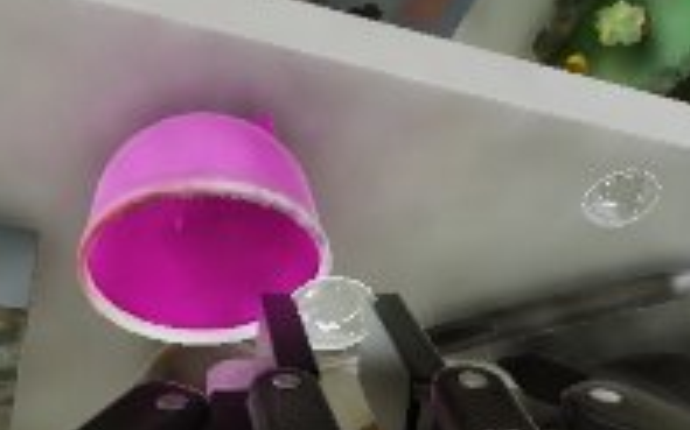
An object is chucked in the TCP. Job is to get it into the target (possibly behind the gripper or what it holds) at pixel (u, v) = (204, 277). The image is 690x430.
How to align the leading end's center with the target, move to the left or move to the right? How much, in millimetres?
left, 27 mm
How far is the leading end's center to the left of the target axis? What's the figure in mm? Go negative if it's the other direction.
-27
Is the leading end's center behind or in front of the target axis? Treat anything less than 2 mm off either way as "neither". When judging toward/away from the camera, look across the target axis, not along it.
in front
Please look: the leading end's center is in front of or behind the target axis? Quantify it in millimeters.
in front, 7 mm
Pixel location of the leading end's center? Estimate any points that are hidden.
(329,303)
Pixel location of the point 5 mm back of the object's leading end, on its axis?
(331,321)
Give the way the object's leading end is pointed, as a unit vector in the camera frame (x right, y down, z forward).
[-0.03, -0.73, 0.68]
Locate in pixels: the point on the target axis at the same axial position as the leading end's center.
(205,331)
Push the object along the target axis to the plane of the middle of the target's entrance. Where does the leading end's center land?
(321,248)
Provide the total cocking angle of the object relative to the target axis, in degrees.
7°
